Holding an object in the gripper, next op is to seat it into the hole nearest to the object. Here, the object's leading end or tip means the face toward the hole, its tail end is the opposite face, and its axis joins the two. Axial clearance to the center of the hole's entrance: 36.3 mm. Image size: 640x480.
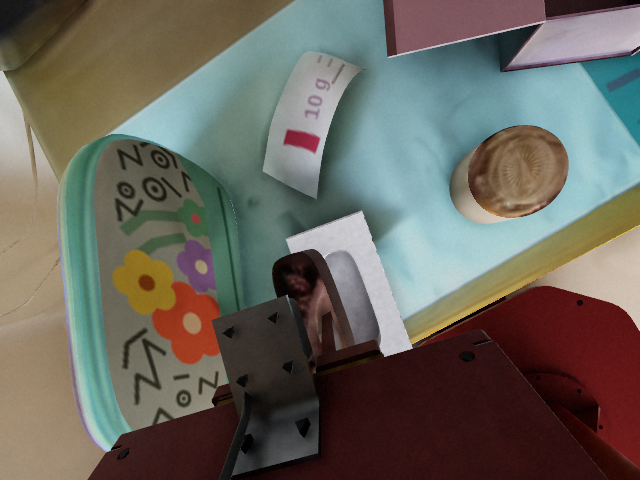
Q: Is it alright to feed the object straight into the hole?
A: No. Shift the object 17.9 mm to the right and 1.9 mm toward the bottom of the picture. Then slide it straight in.
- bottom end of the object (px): (321, 308)
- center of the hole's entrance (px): (350, 301)
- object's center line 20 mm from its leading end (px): (317, 315)
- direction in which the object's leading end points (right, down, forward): [0.15, -0.02, 0.99]
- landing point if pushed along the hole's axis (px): (327, 298)
